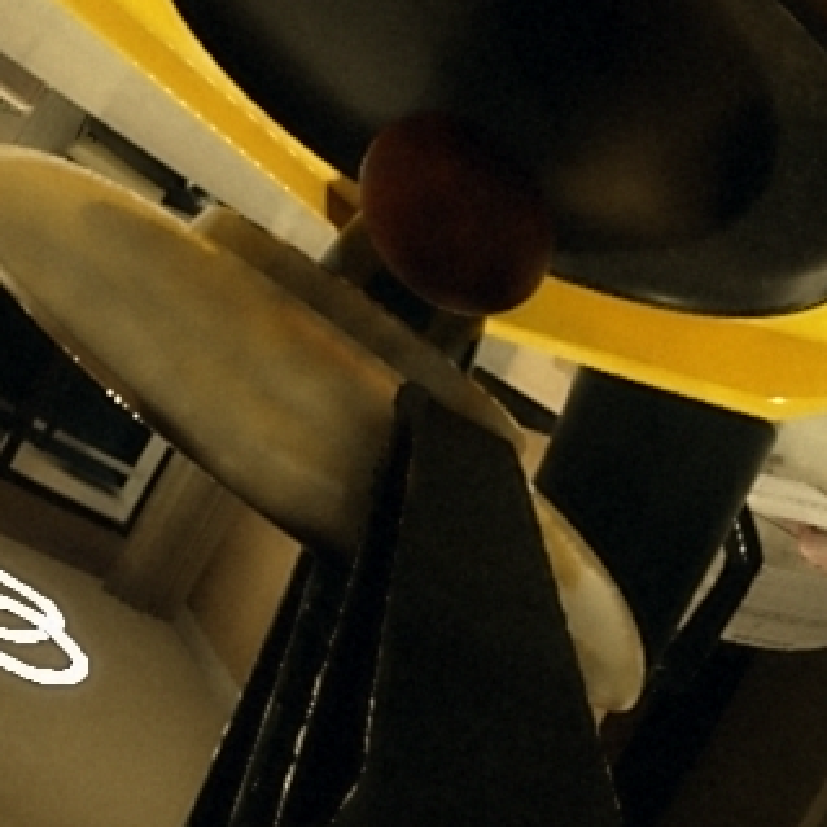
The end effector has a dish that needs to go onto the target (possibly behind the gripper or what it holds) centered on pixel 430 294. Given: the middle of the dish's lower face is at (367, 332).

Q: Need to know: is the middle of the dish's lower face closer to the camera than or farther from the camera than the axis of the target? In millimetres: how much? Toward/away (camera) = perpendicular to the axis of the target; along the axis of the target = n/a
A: Can't tell exactly from this view: probably between 26.0 mm closer and 13.0 mm closer. A closer look or another angle would help.

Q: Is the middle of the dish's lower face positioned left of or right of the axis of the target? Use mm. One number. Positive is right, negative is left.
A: -9.0

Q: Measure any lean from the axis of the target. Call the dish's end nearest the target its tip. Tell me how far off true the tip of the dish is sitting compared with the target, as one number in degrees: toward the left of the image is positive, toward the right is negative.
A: -10°

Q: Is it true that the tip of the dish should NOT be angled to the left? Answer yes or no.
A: no

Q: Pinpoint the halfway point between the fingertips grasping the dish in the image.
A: (390, 431)

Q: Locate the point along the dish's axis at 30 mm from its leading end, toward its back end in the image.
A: (282, 439)

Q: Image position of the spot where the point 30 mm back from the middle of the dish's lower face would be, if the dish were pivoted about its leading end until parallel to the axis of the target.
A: (302, 452)
